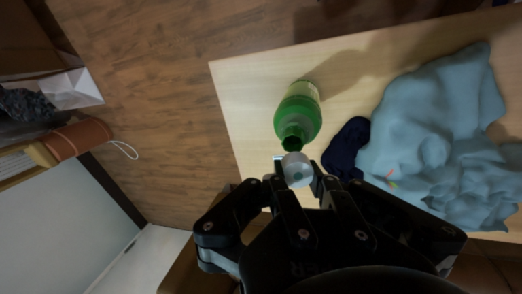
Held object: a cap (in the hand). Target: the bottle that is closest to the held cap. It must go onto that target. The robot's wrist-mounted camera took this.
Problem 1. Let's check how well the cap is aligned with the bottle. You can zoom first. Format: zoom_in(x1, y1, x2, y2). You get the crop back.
zoom_in(250, 90, 350, 190)
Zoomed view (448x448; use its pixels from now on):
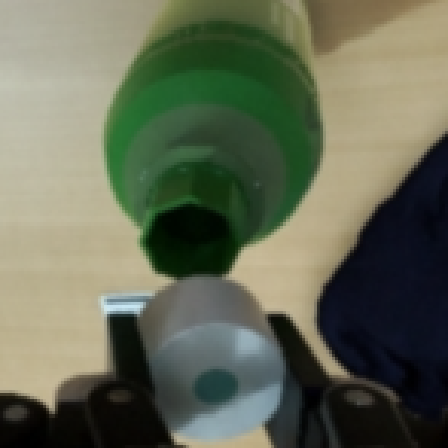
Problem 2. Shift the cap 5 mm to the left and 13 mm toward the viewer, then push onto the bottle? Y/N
No. Tilt the cap's tail end 13° to the left and 6° away from the viewer, pivoting on its leading end. Then make that move, and push it straight on.
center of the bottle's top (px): (190, 242)
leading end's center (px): (199, 331)
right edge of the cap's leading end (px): (264, 334)
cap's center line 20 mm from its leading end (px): (215, 385)
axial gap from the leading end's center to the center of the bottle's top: 16 mm
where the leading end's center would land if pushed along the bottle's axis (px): (205, 292)
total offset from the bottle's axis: 15 mm
